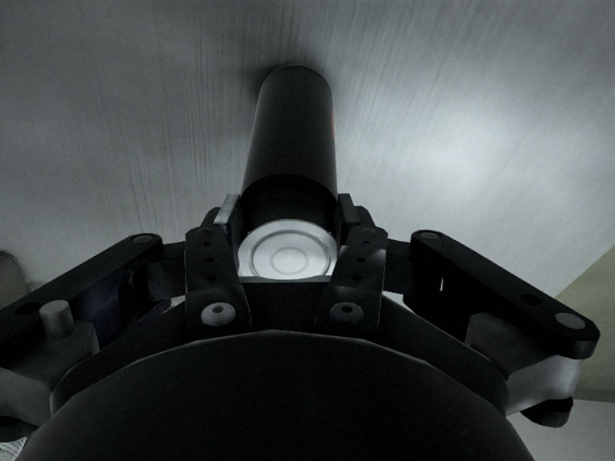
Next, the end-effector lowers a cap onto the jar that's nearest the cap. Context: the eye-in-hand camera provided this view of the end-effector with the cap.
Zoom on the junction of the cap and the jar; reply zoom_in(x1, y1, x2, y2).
zoom_in(220, 90, 430, 300)
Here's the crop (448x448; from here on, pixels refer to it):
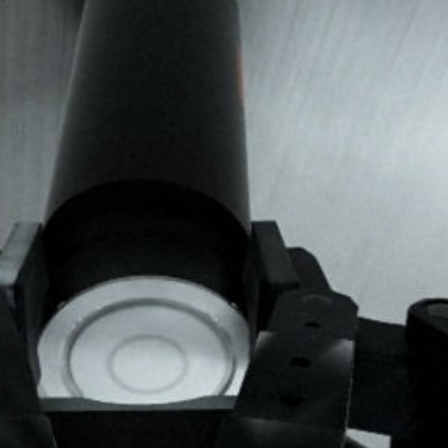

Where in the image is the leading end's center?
(147, 319)

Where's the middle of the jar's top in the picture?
(145, 262)

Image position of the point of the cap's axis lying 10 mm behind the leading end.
(147, 355)

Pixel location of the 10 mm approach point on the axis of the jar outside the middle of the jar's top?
(142, 301)

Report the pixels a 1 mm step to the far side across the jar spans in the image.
3.7

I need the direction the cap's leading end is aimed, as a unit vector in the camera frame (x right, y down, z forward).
[-0.04, -0.64, 0.77]

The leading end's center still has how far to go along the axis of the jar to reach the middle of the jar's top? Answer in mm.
5.4 mm

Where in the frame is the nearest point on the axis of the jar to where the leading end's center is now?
(144, 283)

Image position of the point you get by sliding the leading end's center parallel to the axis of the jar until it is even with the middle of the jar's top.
(149, 299)

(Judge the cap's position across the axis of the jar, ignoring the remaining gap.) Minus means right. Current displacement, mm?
-1.1 mm

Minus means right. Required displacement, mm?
1.1 mm

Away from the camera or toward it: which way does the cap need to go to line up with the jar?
toward

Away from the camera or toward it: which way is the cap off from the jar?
away

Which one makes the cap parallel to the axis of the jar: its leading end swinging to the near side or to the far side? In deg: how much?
Near side, 8°

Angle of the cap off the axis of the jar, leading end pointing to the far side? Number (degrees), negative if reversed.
8
